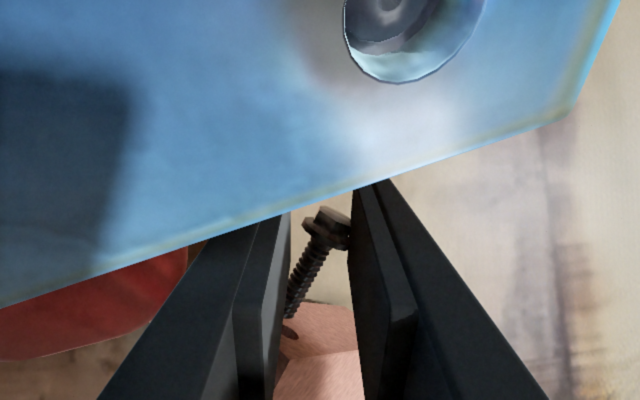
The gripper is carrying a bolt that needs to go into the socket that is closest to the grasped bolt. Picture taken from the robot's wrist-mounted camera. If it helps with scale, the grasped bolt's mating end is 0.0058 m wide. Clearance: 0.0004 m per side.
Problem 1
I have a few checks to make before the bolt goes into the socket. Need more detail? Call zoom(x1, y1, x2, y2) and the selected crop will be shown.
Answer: zoom(240, 190, 410, 360)
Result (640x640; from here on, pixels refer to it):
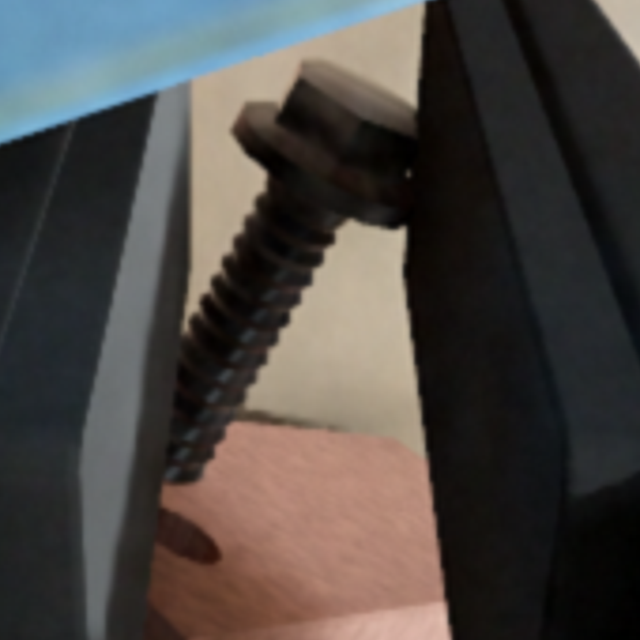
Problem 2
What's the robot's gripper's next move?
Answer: Swing the bolt's rear end 13 deg further from the camera, pivoting on its leading end. Move the bolt 3 mm to the right and 2 mm nearer to the camera. Then push it straight in.
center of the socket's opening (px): (176, 532)
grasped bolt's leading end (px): (160, 462)
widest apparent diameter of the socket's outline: 103 px
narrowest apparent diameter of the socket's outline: 36 px
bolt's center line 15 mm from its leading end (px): (266, 270)
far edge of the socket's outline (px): (184, 516)
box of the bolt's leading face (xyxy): [120, 433, 200, 493]
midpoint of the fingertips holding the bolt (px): (303, 116)
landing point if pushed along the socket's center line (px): (140, 500)
